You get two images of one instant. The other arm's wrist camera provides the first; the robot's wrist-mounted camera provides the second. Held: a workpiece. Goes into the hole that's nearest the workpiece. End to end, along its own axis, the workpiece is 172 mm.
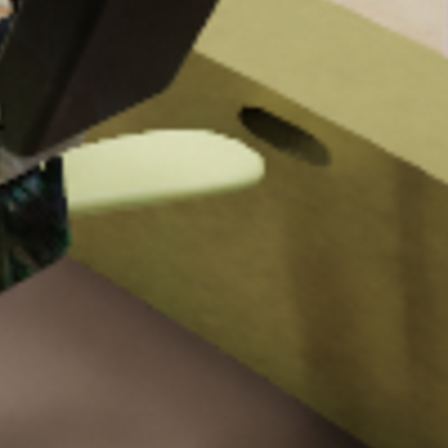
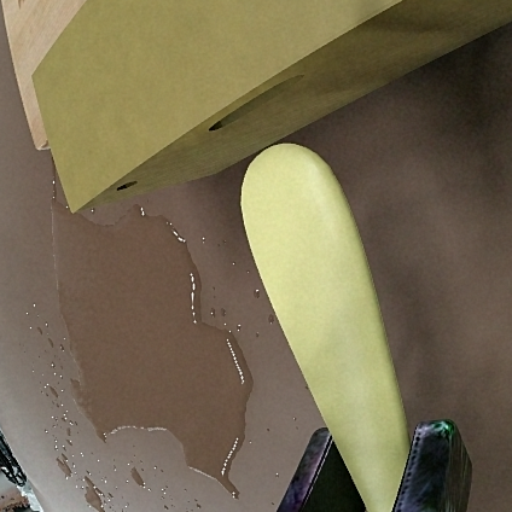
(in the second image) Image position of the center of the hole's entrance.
(253, 104)
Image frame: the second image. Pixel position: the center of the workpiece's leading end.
(269, 148)
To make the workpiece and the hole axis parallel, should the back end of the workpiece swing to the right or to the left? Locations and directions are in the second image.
right
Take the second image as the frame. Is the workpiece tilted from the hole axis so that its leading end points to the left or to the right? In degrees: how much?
5 deg right
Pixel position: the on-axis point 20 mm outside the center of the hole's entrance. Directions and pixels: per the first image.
(211, 162)
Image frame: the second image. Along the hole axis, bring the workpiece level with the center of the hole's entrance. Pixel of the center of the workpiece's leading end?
(252, 108)
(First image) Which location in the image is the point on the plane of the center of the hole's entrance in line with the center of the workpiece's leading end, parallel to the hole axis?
(276, 141)
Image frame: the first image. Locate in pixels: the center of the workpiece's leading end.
(245, 152)
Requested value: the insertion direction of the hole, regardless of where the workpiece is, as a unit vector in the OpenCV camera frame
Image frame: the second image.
[-0.40, -0.91, 0.06]
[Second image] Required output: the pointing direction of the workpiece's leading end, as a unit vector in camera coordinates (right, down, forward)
[-0.31, -0.93, 0.20]
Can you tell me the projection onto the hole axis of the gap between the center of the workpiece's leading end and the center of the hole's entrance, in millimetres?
8.6
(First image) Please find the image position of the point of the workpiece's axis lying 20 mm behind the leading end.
(173, 164)
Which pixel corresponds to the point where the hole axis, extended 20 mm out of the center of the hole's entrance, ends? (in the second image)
(295, 201)
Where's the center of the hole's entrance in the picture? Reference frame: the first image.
(284, 135)
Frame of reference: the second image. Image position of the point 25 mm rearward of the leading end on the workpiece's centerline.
(310, 271)
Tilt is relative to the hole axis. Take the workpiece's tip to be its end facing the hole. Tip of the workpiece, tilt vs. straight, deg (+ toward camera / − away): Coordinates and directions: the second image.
-8°
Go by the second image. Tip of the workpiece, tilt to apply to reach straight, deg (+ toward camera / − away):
8°
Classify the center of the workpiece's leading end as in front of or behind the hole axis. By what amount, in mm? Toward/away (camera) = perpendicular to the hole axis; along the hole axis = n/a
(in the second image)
2.7 mm behind
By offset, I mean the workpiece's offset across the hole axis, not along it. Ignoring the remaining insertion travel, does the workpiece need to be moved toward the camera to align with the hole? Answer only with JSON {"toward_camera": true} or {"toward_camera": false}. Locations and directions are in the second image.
{"toward_camera": true}
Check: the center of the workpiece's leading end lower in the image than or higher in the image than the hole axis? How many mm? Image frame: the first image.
0.6 mm lower
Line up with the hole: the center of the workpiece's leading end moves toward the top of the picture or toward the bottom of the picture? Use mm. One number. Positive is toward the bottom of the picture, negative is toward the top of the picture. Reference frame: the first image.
-0.6
